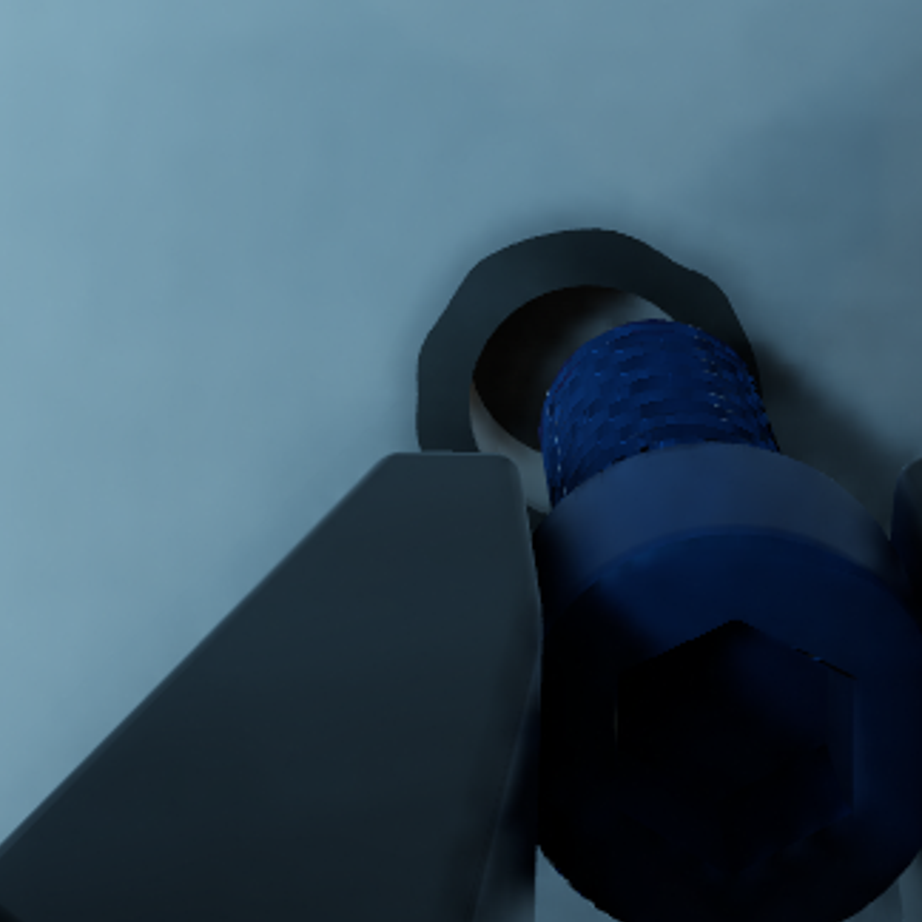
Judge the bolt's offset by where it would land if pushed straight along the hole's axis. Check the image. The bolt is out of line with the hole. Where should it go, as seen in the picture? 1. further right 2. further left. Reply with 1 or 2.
2

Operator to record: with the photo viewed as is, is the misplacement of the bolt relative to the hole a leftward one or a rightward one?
Rightward

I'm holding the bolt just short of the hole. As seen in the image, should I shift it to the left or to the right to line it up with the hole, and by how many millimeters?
To the left, 2 mm

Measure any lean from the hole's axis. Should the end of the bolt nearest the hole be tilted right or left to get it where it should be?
right

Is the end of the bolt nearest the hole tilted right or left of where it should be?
left

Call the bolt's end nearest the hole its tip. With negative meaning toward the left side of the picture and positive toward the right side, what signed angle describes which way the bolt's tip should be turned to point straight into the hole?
+2°

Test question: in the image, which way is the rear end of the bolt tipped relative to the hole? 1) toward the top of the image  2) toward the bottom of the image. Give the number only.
2
